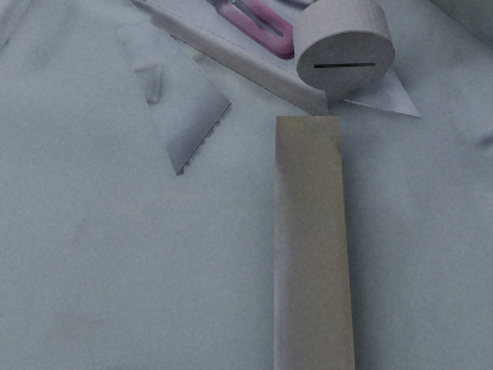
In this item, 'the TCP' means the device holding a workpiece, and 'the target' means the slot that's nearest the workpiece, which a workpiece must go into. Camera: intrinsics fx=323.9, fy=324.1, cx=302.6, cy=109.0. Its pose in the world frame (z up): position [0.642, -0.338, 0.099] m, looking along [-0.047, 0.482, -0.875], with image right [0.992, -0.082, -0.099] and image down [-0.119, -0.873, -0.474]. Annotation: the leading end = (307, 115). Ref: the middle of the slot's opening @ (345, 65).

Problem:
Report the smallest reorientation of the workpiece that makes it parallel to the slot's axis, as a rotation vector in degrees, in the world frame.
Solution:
[-4, 0, 4]
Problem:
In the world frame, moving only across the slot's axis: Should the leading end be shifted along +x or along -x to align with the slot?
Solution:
+x
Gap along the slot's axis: 23 mm
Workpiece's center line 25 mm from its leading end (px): (309, 172)
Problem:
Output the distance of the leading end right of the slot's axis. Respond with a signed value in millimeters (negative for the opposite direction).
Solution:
-20
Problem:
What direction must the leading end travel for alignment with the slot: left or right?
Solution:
Right
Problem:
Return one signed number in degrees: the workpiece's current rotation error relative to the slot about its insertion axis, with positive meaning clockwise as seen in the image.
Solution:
-5
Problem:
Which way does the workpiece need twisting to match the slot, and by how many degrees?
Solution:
Clockwise, 5°
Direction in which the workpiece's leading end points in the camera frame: [-0.02, -0.91, 0.42]
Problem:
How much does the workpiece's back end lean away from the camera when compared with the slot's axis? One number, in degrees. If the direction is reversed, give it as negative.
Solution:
4
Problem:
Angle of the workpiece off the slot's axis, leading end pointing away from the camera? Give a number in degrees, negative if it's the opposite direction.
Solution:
-4
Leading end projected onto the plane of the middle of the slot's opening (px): (303, 71)
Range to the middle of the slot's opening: 15.3 cm
